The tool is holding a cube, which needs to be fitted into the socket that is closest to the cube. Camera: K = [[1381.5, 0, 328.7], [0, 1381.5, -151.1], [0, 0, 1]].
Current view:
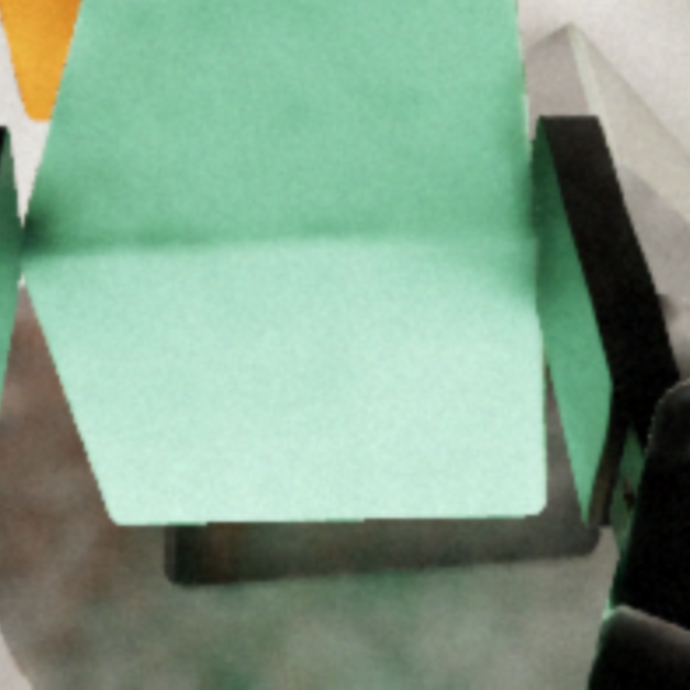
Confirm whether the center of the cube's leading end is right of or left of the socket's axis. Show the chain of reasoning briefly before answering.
Leading end at (332, 345), socket at (368, 384)
Gap along the axis ≈ 19.3 mm
Pushed straight in, it lands at (340, 415)
Its miss has a component of 31.4 px left
Scale that way ≈ 6.26 px/mm
Offset = 31.4 / 6.26 = 5.0 mm
So: Left

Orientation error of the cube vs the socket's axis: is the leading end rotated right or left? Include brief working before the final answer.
Leading end at (332, 345)
50 mm back along its center line: (279, 122)
If it were straight, that would be at (308, 121)
The difference has a component of 28.7 px left
At about 7.82 px/mm, that's 28.7 / 7.82 = 3.7 mm
Its rear end leans asin(3.7 / 50) = 4° that way, so its leading end points right
So: Right

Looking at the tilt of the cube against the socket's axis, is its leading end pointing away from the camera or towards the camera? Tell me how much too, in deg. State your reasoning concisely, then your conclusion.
If it were straight, the cube would be seen about 33° from end-on
It's seen about 34° from end-on
Its rear end leans 34 - 33 = 1° away from the camera, so its leading end points towards the camera
So: Towards, 1 deg

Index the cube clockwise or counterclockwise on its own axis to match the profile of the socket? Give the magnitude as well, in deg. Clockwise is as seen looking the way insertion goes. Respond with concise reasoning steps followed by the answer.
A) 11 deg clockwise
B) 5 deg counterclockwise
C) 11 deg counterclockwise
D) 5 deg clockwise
Across its leading end, its midline runs from (141, 353) to (530, 338)
Matched to the socket, that would run from (139, 369) to (528, 322)
So it's rolled about 5° clockwise
So: B

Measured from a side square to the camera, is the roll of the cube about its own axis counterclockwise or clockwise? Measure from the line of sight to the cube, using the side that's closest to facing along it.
Clockwise

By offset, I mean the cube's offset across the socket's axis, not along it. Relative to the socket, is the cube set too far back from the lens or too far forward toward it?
Too far forward toward the lens, 4.9 mm.

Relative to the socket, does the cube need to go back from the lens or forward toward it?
Back from the lens, 4.9 mm.
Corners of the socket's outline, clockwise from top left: (177, 246), (537, 218), (605, 555), (159, 589)
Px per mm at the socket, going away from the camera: 5.7
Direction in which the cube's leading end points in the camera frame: [0.14, 0.79, 0.60]
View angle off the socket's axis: 31 deg
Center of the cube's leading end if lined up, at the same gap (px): (362, 314)
